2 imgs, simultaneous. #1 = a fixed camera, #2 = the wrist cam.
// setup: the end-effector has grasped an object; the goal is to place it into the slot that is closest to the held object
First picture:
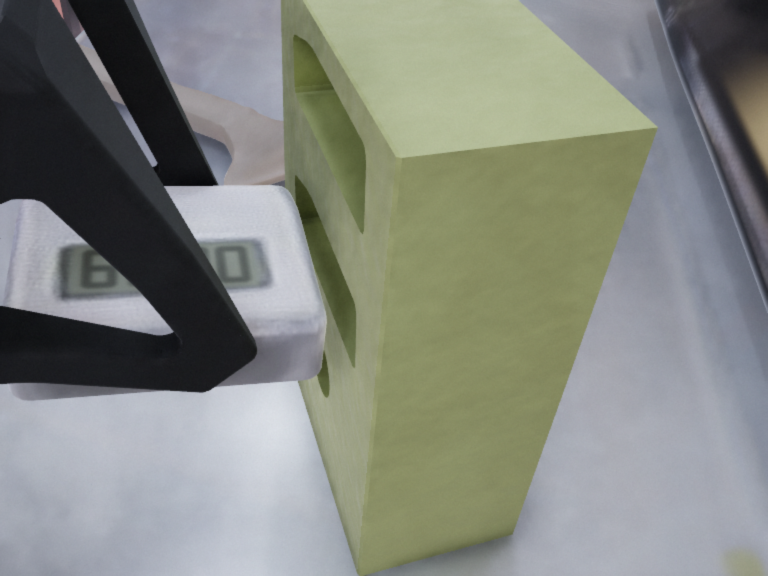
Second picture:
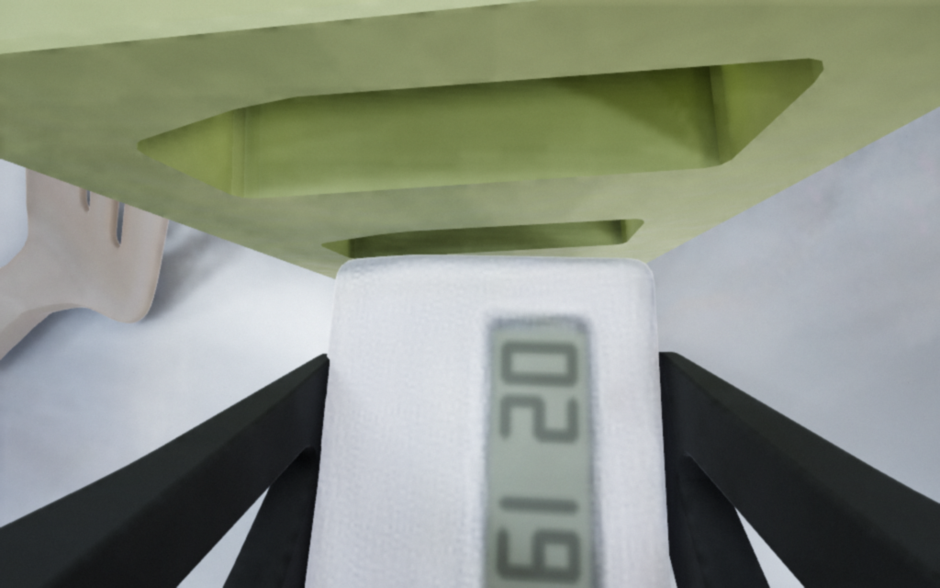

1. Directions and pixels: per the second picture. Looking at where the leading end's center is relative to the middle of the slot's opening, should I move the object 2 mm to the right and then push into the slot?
Not yet. That move goes the wrong way. Swing the object's back end 4.0 degrees to the right and 5.0 degrees further from the camera, pivoting on its leading end. Move the object 2 mm to the left. Then guide it straight in.
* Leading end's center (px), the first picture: [305, 266]
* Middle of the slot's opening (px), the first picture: [322, 257]
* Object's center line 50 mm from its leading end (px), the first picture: [66, 276]
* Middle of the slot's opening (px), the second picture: [479, 241]
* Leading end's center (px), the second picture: [491, 265]
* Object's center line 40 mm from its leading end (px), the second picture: [484, 510]
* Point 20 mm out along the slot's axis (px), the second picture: [484, 355]
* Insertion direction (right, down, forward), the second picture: [-0.04, -0.99, 0.11]
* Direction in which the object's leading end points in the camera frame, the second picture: [0.04, -0.98, 0.20]
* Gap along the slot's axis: 4 mm
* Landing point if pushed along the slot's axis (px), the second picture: [490, 241]
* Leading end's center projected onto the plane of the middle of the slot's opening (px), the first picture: [324, 263]

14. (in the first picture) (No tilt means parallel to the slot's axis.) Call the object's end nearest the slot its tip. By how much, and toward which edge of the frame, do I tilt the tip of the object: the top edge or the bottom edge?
6.4° toward the top edge

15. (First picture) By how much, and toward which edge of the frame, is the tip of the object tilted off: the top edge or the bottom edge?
6.4° toward the bottom edge
